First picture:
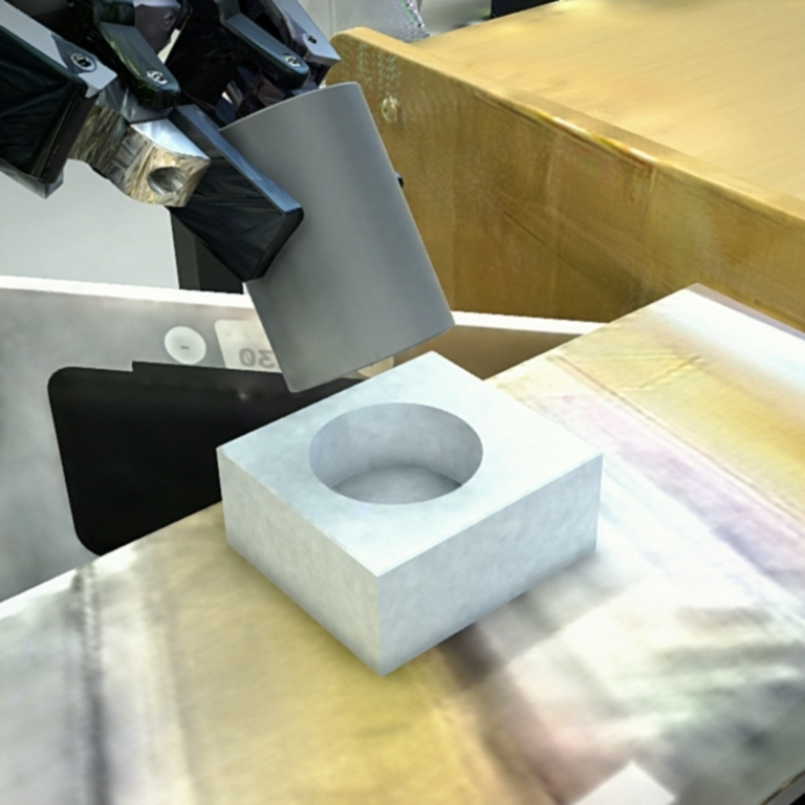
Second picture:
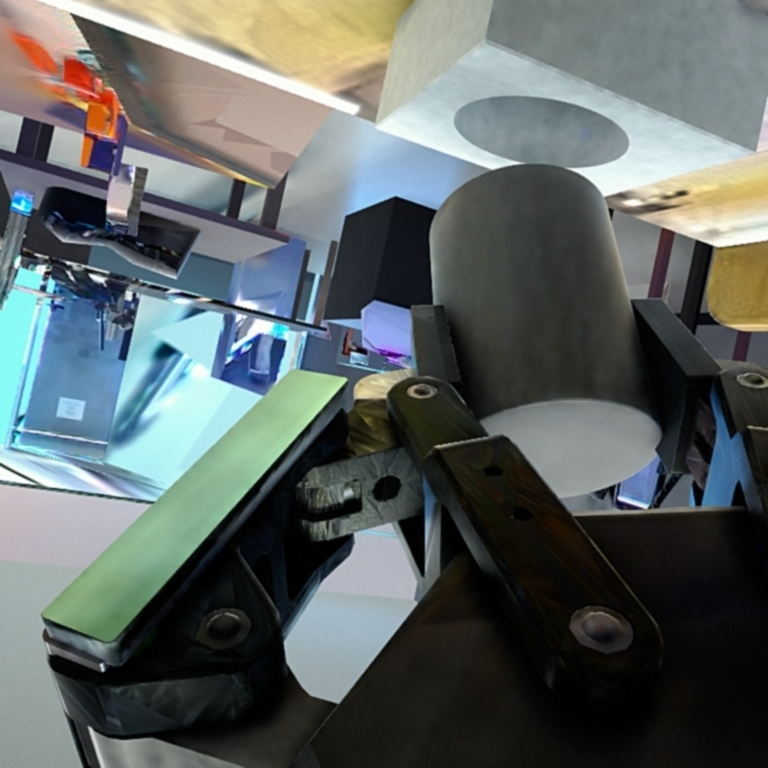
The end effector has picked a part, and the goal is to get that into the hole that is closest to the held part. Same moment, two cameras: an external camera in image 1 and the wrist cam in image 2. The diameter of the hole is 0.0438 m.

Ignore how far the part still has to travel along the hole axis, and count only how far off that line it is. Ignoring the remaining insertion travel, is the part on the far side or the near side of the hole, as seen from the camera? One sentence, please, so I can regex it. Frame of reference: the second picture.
It is on the near side.
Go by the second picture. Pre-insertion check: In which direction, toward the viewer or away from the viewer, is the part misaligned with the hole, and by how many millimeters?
Toward the viewer, 5 mm
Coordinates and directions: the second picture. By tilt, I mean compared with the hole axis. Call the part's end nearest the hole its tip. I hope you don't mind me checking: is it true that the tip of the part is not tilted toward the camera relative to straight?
Yes
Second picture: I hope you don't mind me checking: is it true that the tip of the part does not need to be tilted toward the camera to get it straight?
No
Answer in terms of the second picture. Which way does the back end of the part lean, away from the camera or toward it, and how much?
Toward the camera, 31 degrees.
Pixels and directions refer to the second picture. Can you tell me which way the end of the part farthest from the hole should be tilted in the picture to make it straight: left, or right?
Left
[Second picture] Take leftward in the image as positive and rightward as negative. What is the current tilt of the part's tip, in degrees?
15°
